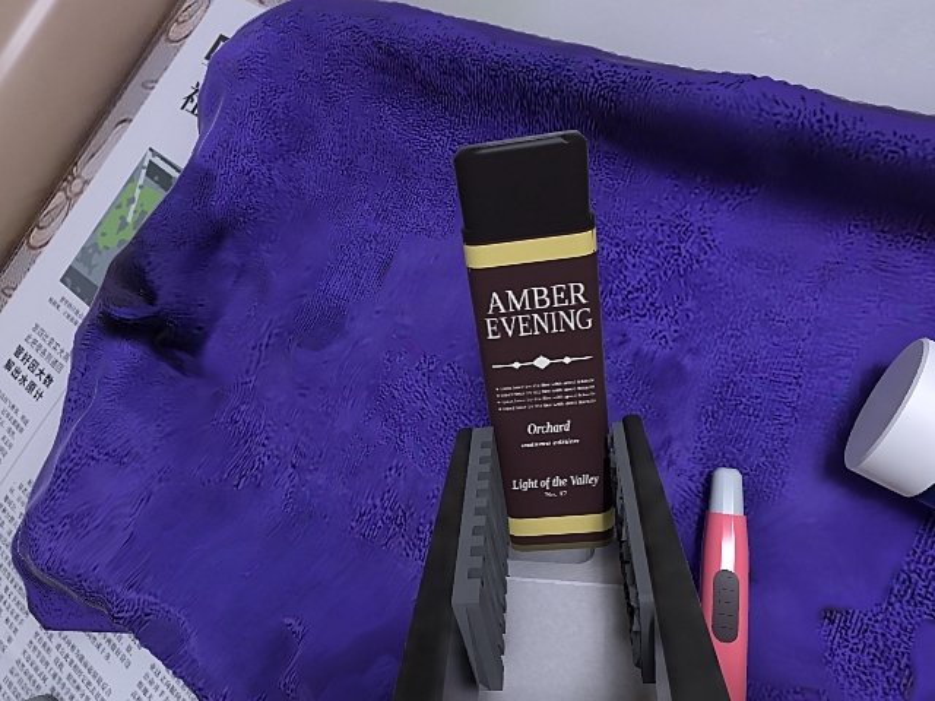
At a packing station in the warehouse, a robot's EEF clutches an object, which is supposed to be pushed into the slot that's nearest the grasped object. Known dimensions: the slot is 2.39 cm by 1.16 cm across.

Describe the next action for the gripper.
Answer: Tilt the object's back end 5° further from the camera, pivoting on its leading end. Turn it 10° clockwise, as seen from its back end. Shift the object 4.9 mm to the left. Then guide it straight in.
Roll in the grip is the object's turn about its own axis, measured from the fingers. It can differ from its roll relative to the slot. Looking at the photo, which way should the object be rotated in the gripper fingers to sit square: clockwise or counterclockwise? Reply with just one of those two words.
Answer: clockwise
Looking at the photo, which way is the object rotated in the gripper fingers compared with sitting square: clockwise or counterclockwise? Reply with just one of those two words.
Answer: counterclockwise
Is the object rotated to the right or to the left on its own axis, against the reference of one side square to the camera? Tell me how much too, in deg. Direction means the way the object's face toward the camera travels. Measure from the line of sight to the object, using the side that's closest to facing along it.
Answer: Left, 1°
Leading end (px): (560, 534)
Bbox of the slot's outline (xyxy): [483, 527, 595, 564]
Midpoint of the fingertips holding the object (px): (552, 467)
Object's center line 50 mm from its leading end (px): (537, 318)
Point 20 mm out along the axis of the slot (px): (530, 462)
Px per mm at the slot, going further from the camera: 2.8
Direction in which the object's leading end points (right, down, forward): [0.14, 0.91, 0.38]
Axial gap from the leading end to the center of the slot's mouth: 2.1 mm
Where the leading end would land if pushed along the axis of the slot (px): (561, 543)
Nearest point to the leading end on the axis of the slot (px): (538, 536)
